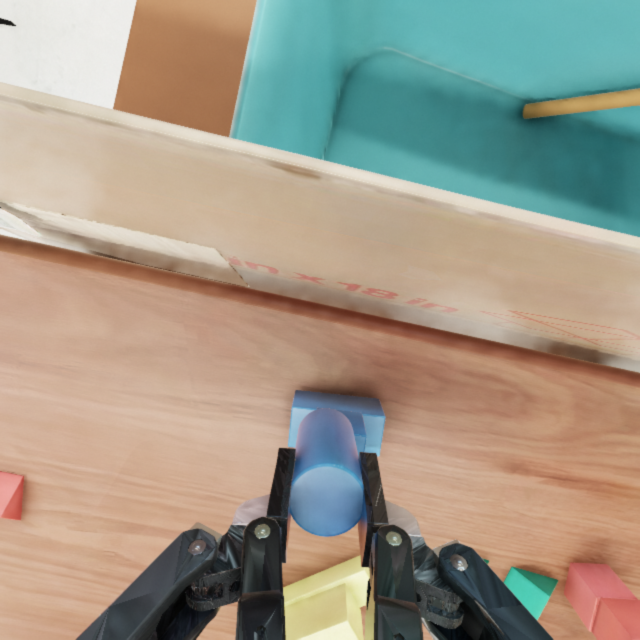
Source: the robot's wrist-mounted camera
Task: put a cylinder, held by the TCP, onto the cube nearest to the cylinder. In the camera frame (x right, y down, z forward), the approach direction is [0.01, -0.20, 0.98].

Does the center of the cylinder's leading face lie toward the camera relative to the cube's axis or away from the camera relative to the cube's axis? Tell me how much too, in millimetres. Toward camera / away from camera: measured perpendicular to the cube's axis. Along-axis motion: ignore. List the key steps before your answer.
Leading end at x=325, y=434, cube at x=337, y=457
Gap along the axis ≈ 5.4 mm
Pushed straight on, it lands at x=325, y=429
Its miss has a component of 28.0 px toward the camera
Scale that way ≈ 1.64 px/mm
Offset = 28.0 / 1.64 = 17.1 mm
Final answer: toward, 17.1 mm
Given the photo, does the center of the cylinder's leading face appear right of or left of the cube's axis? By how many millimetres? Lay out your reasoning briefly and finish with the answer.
Leading end at x=325, y=434, cube at x=337, y=457
Gap along the axis ≈ 5.4 mm
Pushed straight on, it lands at x=325, y=429
Its miss has a component of 11.5 px left
Scale that way ≈ 1.8 px/mm
Offset = 11.5 / 1.8 = 6.4 mm
Final answer: left, 6.4 mm
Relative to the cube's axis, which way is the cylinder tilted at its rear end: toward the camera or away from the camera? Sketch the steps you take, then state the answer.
If it were straight, the cylinder would be seen about 29° from end-on
It's seen about 23° from end-on
Its rear end leans 29 - 23 = 6° toward the camera, so its leading end points away from the camera
Final answer: toward
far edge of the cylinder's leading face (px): x=326, y=460
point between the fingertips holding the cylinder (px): x=326, y=466
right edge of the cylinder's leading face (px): x=353, y=433
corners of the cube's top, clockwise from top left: x=315, y=429, x=367, y=435, x=359, y=483, x=308, y=477
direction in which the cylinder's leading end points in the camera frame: [0.01, -0.11, 0.99]
